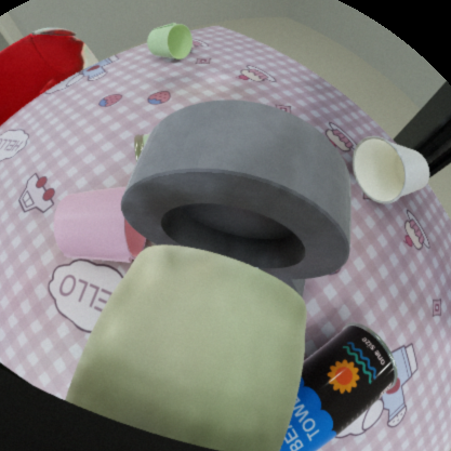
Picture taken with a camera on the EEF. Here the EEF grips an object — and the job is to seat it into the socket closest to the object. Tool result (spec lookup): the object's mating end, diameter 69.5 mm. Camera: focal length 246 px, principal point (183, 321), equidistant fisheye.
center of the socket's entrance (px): (232, 242)
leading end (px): (223, 281)
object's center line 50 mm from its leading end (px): (176, 412)
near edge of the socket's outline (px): (239, 207)
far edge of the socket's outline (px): (227, 262)
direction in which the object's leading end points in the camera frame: [0.33, -0.94, 0.01]
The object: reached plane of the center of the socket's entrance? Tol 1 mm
no
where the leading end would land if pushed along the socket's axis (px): (238, 215)
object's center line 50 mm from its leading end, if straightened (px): (187, 416)
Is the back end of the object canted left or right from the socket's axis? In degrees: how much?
left, 5 degrees
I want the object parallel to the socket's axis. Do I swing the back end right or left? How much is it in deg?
right, 5 degrees
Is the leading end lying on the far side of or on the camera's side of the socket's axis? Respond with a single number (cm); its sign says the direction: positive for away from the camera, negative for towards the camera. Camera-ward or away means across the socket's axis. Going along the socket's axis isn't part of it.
-3.0
